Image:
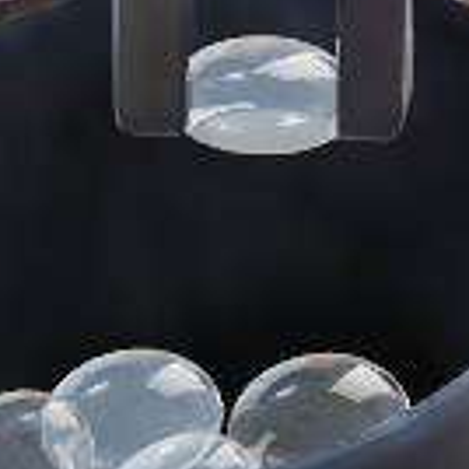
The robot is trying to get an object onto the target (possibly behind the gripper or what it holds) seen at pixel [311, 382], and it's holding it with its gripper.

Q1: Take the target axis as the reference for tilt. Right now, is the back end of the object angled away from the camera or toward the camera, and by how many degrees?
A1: Away from the camera, 14 degrees

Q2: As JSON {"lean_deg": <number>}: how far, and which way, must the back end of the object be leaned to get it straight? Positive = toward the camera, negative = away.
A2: {"lean_deg": 14}

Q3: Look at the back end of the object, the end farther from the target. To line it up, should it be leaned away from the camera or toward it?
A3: Toward it

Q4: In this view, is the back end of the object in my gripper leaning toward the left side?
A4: No

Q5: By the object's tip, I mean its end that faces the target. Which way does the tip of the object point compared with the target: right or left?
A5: Left
